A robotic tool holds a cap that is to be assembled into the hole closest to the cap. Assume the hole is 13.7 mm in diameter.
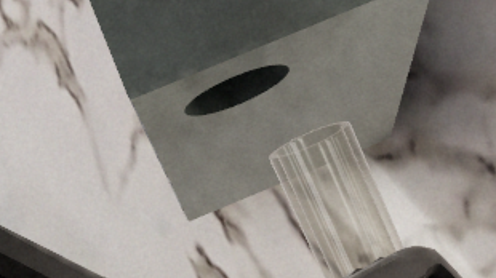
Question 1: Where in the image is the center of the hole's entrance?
(237, 90)
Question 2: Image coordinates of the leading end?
(309, 139)
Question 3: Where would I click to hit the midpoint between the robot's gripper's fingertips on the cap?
(326, 241)
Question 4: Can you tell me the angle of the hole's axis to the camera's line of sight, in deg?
76
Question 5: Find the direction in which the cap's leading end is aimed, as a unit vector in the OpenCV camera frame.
[-0.39, -0.88, 0.27]
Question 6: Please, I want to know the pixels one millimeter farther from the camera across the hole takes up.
2.0
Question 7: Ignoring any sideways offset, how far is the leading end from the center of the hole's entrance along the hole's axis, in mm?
9.1 mm
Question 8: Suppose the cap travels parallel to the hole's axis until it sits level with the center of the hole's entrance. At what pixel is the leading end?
(279, 72)
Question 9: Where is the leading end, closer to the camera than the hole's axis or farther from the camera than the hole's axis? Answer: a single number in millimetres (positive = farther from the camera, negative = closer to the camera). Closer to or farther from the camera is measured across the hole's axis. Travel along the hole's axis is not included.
-0.1
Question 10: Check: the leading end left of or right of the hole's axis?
Right
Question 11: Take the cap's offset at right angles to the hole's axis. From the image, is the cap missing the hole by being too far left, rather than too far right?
No
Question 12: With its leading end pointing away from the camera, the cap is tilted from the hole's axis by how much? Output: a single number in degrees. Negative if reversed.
-1
